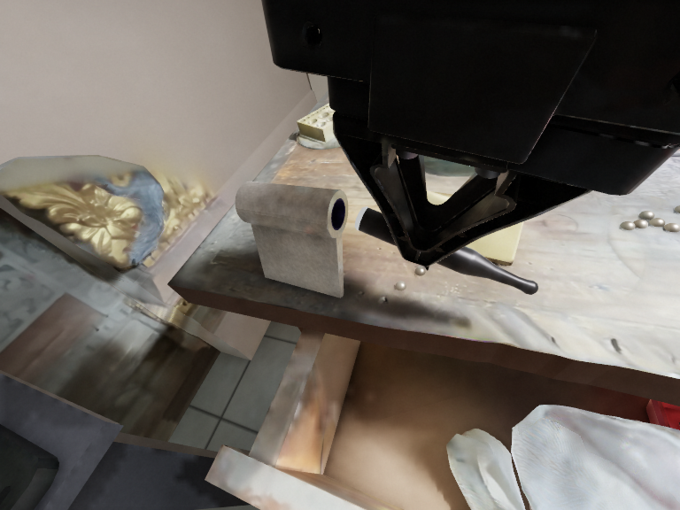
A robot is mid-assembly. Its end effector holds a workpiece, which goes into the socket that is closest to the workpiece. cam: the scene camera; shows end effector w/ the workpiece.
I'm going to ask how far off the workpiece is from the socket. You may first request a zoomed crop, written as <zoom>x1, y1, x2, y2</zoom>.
<zoom>320, 160, 420, 260</zoom>
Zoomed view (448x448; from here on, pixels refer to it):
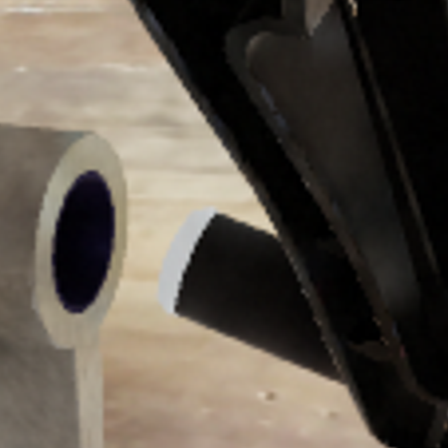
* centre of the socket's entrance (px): (85, 243)
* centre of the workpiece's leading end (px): (170, 252)
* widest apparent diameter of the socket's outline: 131 px
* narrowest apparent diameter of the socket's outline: 55 px
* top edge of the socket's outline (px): (93, 176)
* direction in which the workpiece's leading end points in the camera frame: [-0.89, -0.40, 0.21]
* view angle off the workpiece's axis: 78 degrees
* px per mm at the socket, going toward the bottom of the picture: 8.4
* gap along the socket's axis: 11.3 mm
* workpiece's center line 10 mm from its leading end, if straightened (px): (252, 264)
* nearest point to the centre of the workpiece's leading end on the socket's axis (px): (172, 254)
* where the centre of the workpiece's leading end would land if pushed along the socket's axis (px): (83, 241)
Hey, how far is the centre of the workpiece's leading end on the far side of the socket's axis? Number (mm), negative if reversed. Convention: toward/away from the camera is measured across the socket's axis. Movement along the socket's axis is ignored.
-0.6
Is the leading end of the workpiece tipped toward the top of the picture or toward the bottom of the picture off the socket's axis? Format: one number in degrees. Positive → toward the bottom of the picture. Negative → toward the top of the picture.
-14
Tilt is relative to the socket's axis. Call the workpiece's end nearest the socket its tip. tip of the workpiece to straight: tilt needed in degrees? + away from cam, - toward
+9°
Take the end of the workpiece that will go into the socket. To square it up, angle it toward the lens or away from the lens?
Away from the lens
